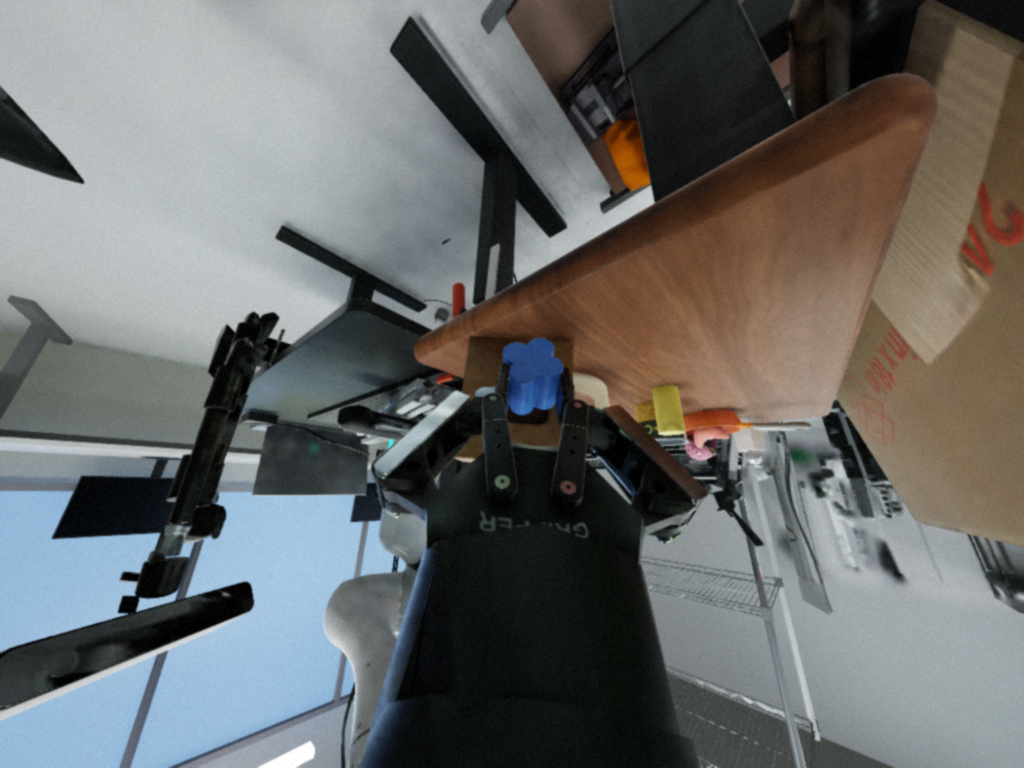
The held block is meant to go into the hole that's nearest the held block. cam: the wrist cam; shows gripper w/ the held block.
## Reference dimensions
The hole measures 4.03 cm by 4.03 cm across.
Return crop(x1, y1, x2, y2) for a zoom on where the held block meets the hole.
crop(450, 310, 580, 440)
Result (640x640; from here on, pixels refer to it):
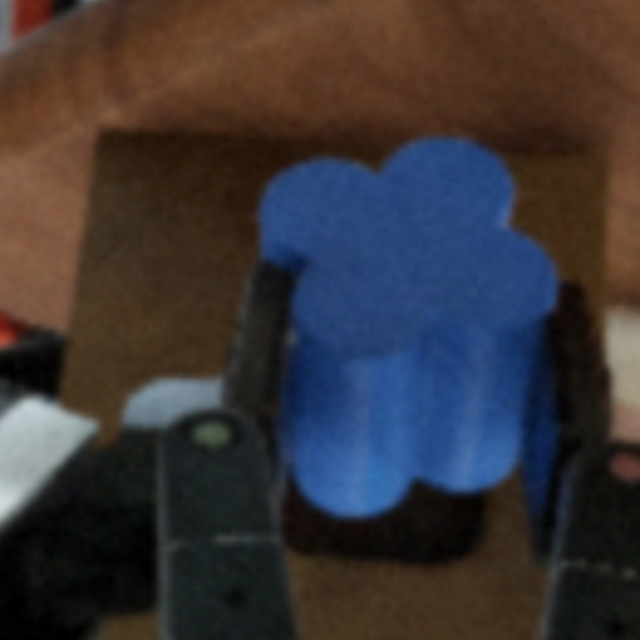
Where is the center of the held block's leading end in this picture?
(390, 409)
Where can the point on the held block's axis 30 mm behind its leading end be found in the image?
(402, 286)
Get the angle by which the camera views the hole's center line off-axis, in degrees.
16°
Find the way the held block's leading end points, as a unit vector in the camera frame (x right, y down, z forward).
[-0.01, 0.59, 0.81]
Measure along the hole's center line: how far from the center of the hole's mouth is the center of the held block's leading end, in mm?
Unclear from this far: roughly 9 to 34 mm. A closer look would help.
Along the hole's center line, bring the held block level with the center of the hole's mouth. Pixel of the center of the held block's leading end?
(386, 443)
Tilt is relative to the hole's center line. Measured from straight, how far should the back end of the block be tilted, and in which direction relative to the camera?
17°, toward the camera
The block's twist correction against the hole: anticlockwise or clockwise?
The twist correction is clockwise.
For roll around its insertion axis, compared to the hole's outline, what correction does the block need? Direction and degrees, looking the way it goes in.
Clockwise 20°
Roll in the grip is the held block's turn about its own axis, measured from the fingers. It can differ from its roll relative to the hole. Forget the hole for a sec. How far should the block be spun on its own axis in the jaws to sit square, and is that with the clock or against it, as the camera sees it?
20 degrees with the clock
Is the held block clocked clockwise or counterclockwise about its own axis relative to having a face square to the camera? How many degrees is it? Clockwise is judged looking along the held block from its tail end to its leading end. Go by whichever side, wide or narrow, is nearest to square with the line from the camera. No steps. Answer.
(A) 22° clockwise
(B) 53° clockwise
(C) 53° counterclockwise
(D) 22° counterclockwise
D
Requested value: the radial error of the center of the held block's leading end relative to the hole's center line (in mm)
1.8 mm
